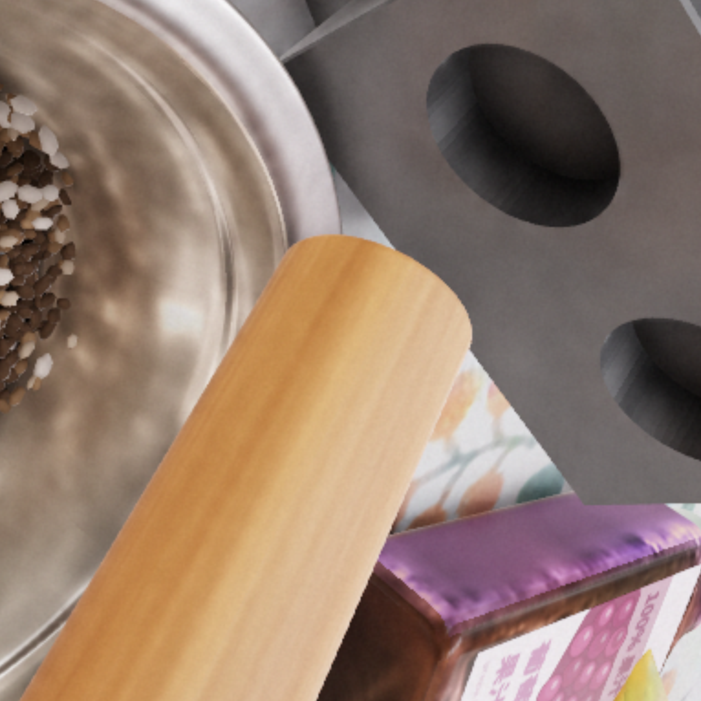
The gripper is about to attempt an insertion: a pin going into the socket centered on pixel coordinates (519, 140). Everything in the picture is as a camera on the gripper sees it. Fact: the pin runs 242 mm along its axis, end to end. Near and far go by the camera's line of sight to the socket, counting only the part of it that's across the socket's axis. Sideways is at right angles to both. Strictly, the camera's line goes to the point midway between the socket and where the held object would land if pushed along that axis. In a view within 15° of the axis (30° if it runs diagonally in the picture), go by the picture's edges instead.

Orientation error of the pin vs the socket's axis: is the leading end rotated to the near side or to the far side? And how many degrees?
1° to the near side
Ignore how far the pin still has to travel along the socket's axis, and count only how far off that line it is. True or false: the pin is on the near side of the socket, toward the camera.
False
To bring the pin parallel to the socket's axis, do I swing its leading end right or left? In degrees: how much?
12° right
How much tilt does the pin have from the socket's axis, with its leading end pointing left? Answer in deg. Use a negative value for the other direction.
12
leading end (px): (378, 298)
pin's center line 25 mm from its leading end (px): (293, 464)
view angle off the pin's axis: 60°
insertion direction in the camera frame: [0.50, -0.58, 0.64]
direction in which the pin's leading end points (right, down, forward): [0.34, -0.72, 0.61]
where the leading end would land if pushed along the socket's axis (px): (458, 207)
